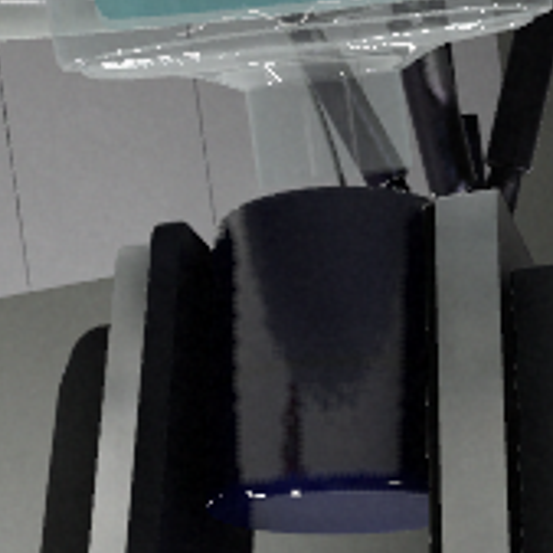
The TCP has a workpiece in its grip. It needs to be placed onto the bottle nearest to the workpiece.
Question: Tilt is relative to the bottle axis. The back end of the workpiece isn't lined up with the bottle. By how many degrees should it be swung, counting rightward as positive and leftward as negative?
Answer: +7°
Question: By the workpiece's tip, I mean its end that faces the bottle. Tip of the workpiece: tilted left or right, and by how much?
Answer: Right by 7°
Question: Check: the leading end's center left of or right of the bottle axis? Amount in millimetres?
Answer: 0.0 mm
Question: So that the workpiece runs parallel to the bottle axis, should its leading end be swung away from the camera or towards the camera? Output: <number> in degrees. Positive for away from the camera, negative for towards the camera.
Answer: -24
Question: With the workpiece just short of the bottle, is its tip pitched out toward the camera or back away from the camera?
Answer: Back away from the camera
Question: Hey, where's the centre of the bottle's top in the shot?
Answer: (320, 81)
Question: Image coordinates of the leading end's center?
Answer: (341, 231)
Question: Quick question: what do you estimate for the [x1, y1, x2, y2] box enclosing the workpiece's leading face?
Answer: [214, 183, 465, 271]
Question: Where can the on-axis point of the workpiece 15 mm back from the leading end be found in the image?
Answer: (342, 385)
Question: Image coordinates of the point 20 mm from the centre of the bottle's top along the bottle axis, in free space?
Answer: (348, 287)
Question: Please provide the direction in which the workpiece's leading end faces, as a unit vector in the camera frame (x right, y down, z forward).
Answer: [-0.02, -0.92, 0.39]
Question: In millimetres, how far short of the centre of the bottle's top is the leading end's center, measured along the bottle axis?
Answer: 14.4 mm
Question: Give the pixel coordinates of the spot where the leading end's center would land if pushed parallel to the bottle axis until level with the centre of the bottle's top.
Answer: (320, 80)
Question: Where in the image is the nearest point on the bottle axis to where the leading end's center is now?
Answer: (341, 229)
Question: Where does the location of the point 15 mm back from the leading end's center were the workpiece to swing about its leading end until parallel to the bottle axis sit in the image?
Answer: (362, 387)
